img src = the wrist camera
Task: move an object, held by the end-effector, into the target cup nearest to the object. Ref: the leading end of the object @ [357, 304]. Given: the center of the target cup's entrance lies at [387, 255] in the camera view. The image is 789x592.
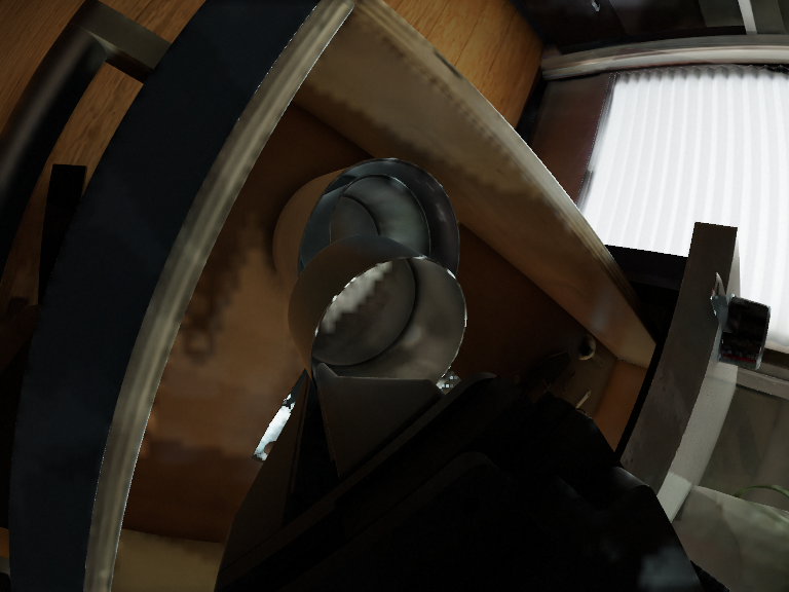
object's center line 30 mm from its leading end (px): [398, 343]
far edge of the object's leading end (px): [412, 318]
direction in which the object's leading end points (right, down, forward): [-0.48, -0.37, 0.79]
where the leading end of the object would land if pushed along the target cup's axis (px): [332, 294]
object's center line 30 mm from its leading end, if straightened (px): [408, 325]
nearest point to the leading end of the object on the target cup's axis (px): [415, 261]
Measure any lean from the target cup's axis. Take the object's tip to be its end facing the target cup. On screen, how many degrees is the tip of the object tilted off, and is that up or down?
12°, up
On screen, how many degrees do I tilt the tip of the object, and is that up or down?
12°, down
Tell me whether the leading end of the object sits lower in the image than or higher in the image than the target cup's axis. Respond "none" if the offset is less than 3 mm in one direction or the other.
lower
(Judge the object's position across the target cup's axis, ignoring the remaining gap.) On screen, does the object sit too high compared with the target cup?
No
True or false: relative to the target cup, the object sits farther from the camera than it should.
False
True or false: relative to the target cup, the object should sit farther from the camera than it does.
True
